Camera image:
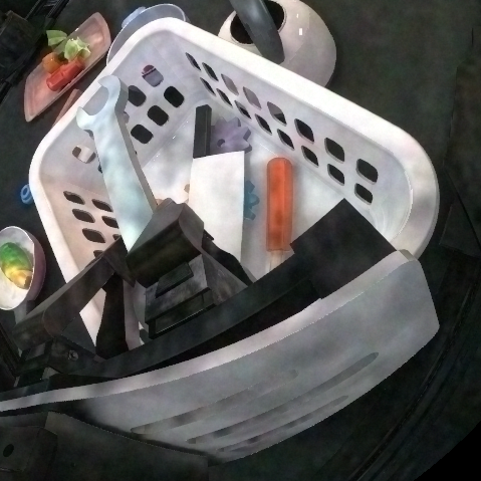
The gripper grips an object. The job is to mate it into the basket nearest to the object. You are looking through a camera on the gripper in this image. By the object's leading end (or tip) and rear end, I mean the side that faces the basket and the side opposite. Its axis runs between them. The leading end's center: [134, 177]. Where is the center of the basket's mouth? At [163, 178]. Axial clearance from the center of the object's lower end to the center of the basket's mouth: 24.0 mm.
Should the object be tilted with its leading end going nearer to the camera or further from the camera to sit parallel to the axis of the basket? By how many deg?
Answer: Further, 4°
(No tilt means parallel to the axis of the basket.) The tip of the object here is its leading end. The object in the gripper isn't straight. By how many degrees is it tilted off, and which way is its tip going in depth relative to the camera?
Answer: 4°, tip toward the camera
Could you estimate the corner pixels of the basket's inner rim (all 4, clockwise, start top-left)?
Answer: [155, 24], [430, 182], [168, 429], [35, 164]
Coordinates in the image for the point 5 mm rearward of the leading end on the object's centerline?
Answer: [128, 174]
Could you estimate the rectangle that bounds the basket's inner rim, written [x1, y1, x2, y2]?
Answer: [35, 24, 430, 429]
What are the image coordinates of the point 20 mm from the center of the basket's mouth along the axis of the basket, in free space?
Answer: [144, 167]
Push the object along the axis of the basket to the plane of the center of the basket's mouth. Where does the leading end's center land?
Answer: [157, 190]
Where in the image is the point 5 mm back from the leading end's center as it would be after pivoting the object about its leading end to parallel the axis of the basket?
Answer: [129, 174]
